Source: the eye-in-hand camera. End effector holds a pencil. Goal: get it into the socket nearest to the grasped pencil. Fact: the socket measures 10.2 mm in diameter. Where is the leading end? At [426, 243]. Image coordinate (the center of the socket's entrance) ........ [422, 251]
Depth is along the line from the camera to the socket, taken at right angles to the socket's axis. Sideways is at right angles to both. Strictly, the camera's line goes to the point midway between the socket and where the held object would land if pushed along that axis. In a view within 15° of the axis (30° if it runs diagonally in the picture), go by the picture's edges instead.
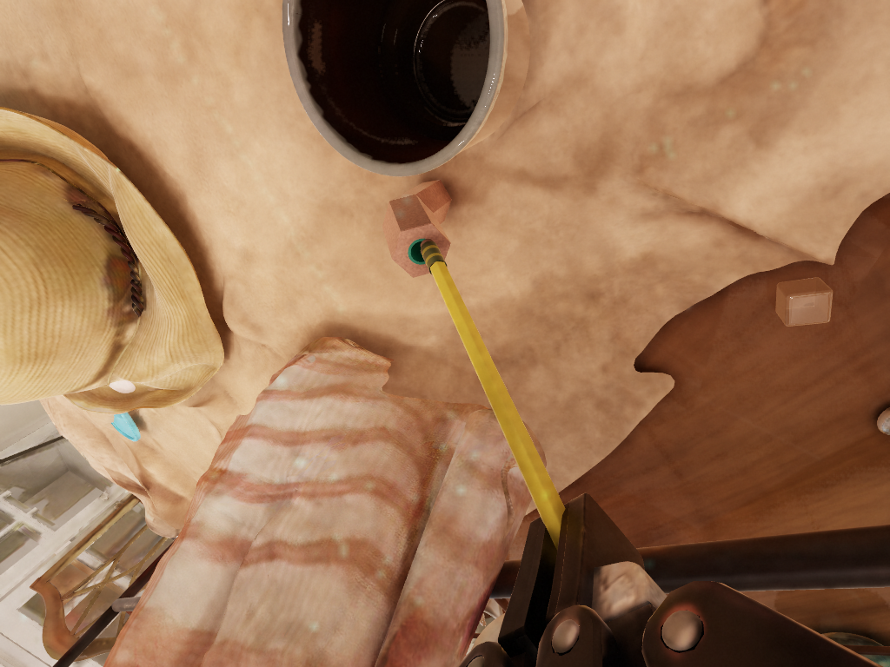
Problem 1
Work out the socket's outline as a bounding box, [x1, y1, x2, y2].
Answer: [410, 241, 433, 262]
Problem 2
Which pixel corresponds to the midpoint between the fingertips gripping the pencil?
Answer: [584, 539]
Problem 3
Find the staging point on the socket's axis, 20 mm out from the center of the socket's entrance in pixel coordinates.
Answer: [431, 273]
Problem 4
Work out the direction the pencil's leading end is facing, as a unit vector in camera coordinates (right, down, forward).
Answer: [-0.30, -0.72, 0.63]
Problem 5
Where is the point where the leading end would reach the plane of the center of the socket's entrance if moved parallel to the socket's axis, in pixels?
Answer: [426, 242]
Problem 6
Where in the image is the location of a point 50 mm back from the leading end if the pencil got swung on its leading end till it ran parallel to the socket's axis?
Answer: [456, 304]
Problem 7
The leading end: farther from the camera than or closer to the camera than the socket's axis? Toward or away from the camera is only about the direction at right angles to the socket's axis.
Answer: closer
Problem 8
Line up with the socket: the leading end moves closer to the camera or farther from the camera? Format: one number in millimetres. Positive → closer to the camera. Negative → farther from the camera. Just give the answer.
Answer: -3.3
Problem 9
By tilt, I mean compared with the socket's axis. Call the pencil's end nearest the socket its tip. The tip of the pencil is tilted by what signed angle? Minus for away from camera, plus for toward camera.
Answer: +11°
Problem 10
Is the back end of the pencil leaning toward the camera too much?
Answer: No
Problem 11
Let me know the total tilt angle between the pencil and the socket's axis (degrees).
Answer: 11°
